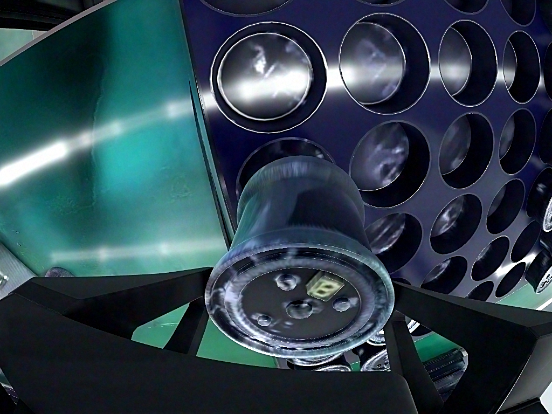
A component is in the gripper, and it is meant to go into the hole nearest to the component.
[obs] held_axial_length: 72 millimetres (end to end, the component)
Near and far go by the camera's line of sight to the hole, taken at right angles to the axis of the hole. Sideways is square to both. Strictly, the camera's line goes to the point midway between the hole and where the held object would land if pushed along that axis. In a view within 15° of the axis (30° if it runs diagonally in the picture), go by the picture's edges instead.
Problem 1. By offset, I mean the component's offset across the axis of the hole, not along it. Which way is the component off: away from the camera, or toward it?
toward
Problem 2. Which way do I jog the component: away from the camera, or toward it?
away
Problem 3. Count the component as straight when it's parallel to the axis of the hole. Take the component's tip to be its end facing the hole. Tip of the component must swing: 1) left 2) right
1
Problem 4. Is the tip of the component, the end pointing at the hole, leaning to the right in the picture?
Yes
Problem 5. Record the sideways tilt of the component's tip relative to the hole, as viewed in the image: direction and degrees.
Right, 12°
